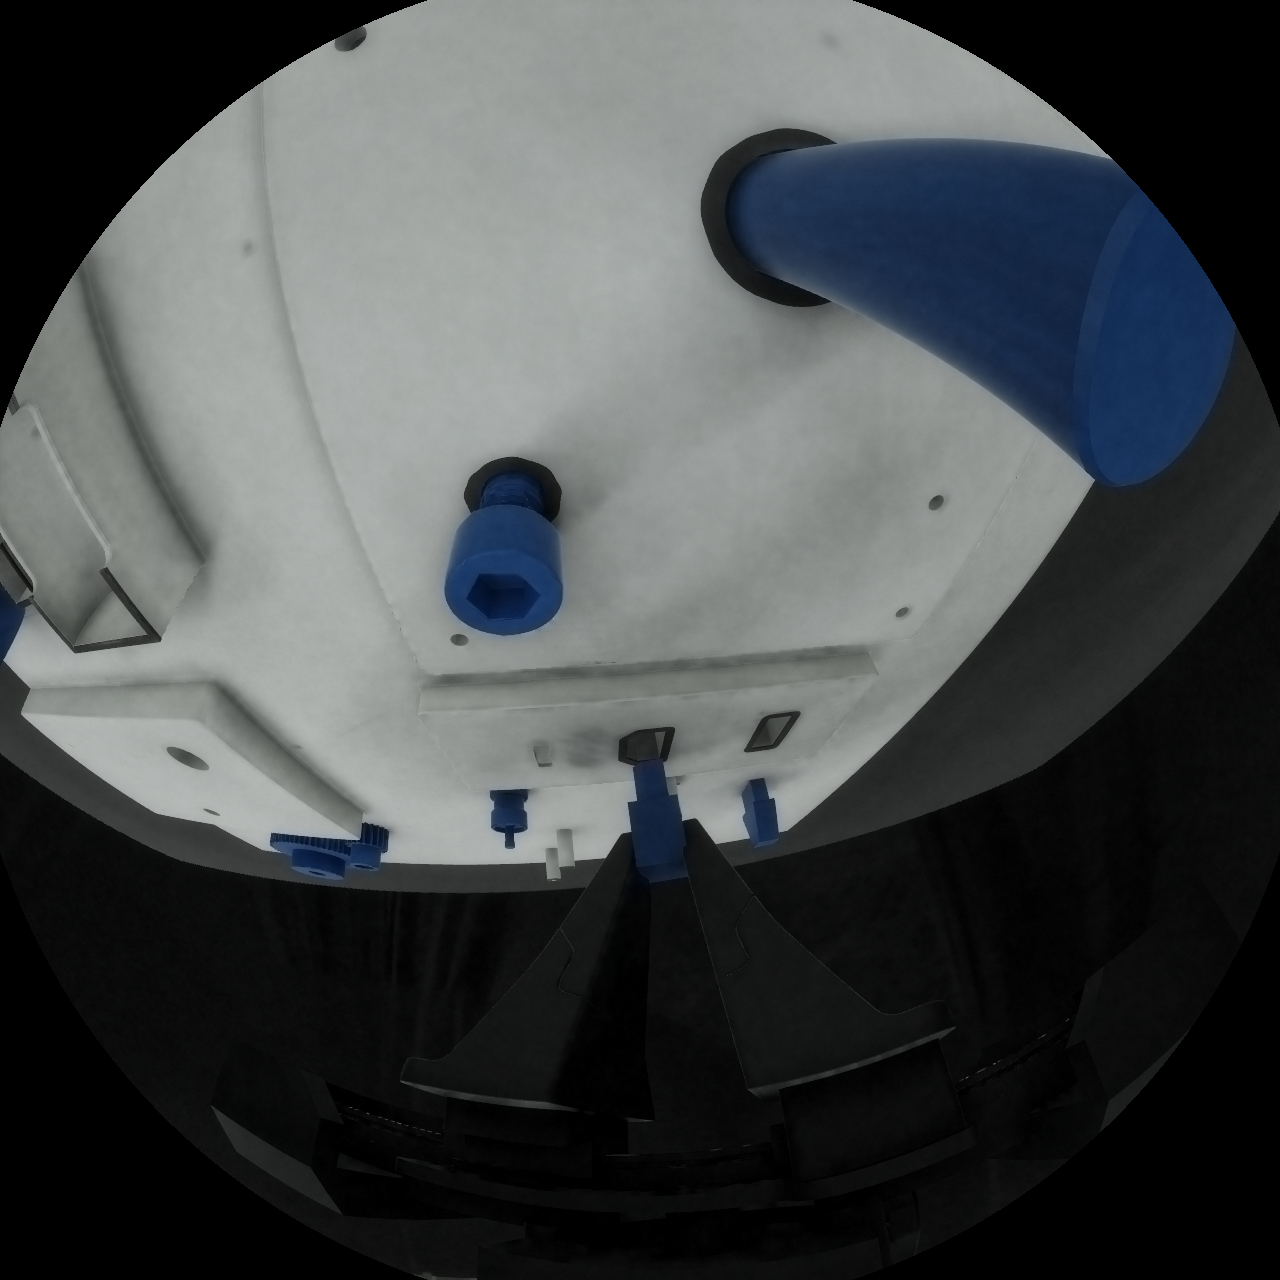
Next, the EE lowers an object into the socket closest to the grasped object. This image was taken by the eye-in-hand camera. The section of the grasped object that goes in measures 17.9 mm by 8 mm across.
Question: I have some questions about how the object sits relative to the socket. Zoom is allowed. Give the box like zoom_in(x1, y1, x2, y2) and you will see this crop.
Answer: zoom_in(540, 690, 740, 890)
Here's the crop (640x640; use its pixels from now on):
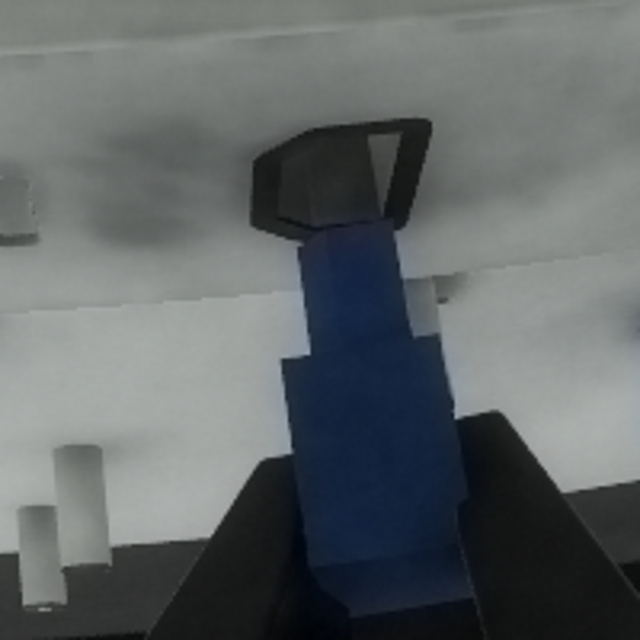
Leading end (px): [352, 270]
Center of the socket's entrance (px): [336, 187]
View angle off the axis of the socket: 66°
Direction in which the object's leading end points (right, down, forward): [-0.13, -0.75, 0.65]
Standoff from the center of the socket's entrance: 7 mm
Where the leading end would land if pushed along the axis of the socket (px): [341, 194]
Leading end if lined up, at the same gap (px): [348, 263]

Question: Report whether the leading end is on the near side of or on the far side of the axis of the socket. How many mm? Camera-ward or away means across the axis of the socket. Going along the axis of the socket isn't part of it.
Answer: Far side, 2 mm

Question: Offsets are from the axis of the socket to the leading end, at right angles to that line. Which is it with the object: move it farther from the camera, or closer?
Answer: Move it closer to the camera, 2 mm.

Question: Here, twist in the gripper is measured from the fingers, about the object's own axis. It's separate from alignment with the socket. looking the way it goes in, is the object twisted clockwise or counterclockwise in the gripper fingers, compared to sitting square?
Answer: clockwise

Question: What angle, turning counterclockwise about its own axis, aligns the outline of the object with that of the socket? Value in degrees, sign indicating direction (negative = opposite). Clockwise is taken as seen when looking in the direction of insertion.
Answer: -8

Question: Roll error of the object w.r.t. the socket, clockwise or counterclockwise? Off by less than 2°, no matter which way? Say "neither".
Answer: Counterclockwise
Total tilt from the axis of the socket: 3°
